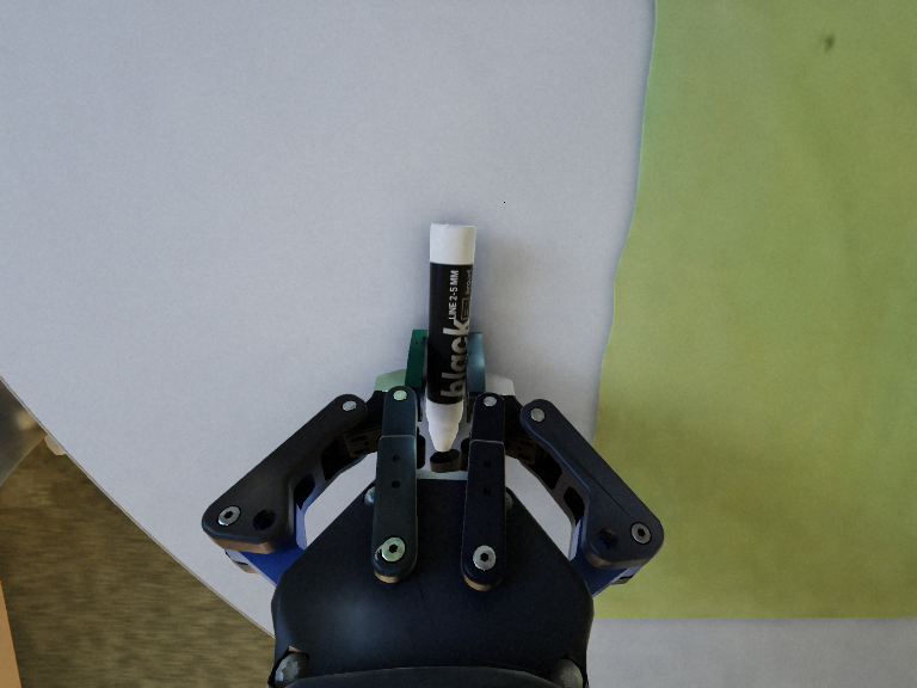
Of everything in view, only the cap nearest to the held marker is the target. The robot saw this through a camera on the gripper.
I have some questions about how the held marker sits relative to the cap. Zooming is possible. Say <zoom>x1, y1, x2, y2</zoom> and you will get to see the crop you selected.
<zoom>350, 340, 500, 490</zoom>
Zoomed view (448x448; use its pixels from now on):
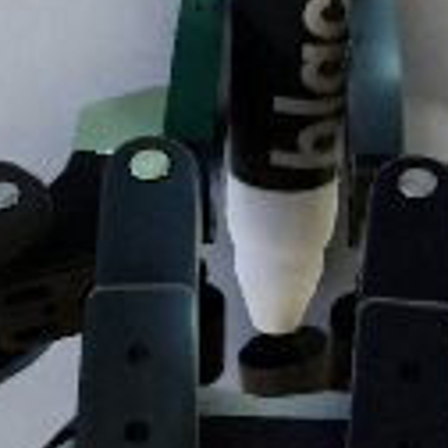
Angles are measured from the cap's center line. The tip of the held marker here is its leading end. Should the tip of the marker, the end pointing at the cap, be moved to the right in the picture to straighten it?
Yes
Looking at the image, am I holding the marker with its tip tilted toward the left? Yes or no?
Yes
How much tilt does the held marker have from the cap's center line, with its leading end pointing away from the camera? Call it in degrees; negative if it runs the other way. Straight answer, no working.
8
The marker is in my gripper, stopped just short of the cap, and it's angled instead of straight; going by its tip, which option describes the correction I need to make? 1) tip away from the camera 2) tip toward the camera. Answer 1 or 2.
2
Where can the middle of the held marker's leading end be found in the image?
(275, 320)
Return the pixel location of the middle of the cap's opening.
(282, 347)
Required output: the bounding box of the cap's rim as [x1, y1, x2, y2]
[240, 325, 324, 370]
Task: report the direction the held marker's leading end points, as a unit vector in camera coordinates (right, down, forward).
[-0.05, 0.95, 0.31]
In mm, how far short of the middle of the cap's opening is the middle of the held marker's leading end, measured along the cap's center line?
5.0 mm
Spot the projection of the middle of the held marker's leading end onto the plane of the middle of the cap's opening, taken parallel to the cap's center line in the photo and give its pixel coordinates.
(281, 347)
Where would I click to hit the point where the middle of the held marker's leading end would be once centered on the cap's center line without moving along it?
(276, 320)
